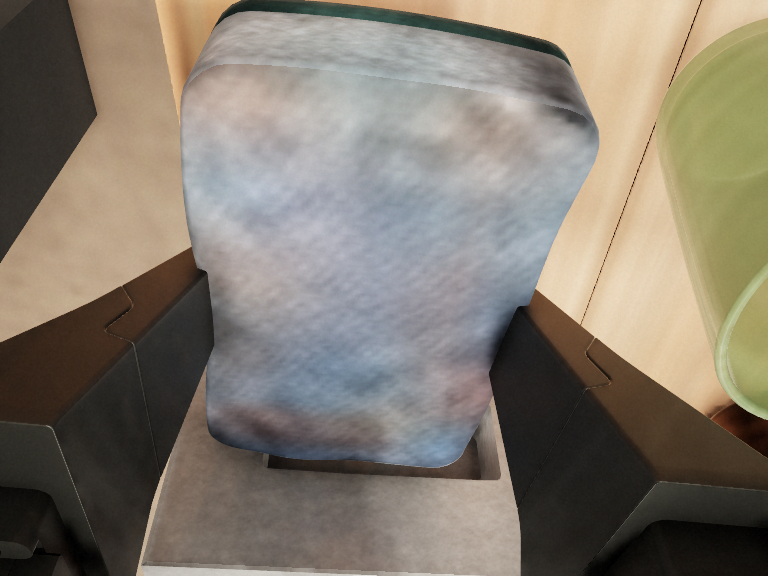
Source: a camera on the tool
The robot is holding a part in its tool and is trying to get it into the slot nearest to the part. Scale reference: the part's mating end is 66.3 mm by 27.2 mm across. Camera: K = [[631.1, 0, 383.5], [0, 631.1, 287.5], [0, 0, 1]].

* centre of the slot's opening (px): [383, 432]
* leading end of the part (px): [338, 422]
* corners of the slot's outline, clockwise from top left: [273, 386], [489, 400], [502, 482], [261, 468]
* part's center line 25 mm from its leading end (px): [347, 366]
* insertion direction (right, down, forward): [-0.12, 0.72, 0.68]
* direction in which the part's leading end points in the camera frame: [-0.14, 0.70, 0.70]
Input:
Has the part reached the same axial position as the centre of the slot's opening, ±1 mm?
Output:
no
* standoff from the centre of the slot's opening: 7.9 mm
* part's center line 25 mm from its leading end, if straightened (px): [345, 365]
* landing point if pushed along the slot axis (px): [336, 438]
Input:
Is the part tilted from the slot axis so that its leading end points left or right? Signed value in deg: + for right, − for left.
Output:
-1
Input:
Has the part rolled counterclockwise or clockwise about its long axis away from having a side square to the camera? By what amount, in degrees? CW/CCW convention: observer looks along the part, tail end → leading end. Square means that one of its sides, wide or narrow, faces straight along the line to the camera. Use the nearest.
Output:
4 degrees counterclockwise
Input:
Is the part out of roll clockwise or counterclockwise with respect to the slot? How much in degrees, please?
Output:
1 degree clockwise
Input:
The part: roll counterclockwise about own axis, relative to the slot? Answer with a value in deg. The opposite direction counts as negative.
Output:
-1
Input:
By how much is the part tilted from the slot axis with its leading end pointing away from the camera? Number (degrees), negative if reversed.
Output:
1
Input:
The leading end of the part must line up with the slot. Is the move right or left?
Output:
right
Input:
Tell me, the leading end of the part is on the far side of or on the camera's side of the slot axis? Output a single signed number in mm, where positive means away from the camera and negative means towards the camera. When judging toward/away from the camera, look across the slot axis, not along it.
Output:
-4.5
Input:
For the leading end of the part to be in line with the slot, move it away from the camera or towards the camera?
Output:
away
